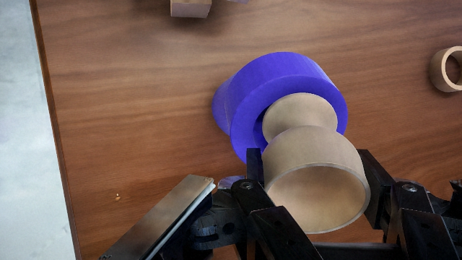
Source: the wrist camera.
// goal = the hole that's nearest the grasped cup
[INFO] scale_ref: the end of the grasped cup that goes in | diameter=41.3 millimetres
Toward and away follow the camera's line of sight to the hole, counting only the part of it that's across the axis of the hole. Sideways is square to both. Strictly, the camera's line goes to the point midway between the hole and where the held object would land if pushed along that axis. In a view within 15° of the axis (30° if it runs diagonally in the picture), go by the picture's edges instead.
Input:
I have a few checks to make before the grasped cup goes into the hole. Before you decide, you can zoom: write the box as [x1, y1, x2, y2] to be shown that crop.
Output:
[200, 30, 420, 250]
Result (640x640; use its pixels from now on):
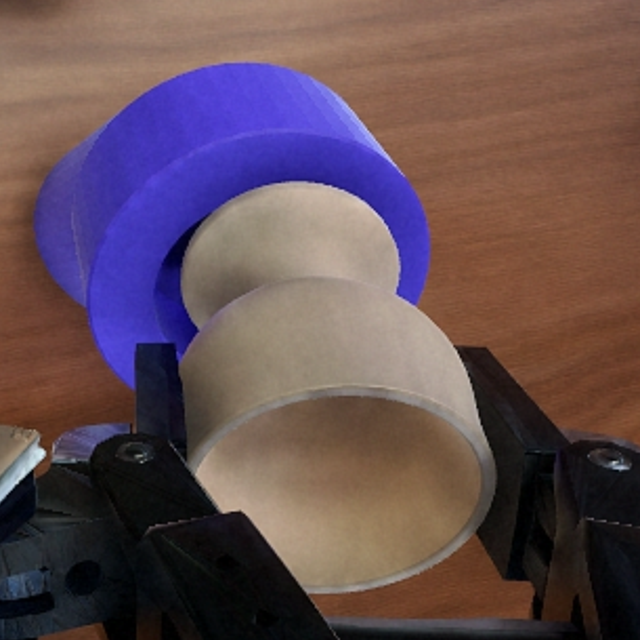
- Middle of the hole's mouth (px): (260, 289)
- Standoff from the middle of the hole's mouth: 4.3 mm
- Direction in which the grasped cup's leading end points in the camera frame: [0.04, -0.61, 0.79]

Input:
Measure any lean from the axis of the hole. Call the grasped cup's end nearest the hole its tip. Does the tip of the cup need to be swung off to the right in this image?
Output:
No.

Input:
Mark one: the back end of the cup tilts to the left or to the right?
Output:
left
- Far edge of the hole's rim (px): (295, 362)

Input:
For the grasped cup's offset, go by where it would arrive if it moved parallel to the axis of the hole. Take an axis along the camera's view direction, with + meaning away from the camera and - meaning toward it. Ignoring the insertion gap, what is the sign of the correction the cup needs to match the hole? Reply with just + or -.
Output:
+

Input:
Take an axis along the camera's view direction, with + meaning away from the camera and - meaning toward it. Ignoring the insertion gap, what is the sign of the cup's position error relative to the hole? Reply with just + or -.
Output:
-
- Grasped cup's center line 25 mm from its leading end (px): (303, 354)
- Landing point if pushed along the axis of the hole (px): (280, 257)
